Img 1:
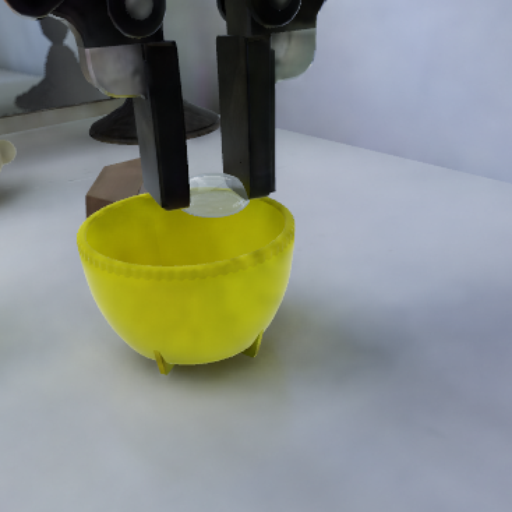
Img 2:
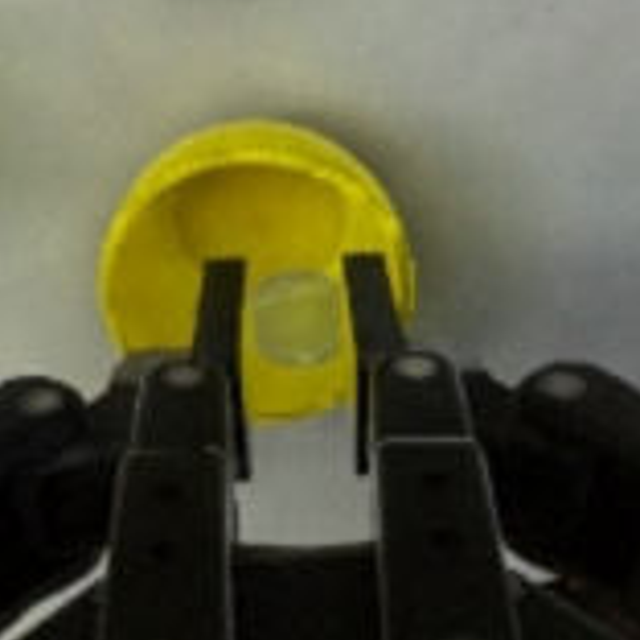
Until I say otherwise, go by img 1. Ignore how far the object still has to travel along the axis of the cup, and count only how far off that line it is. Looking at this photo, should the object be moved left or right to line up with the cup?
It should be moved left.

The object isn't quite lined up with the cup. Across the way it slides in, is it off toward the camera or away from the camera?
away

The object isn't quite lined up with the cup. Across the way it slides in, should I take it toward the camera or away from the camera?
toward

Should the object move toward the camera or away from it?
toward

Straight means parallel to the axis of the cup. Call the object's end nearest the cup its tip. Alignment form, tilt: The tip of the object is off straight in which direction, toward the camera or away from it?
The tip is off straight by 4° away from the camera.

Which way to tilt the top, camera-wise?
Away from the camera.
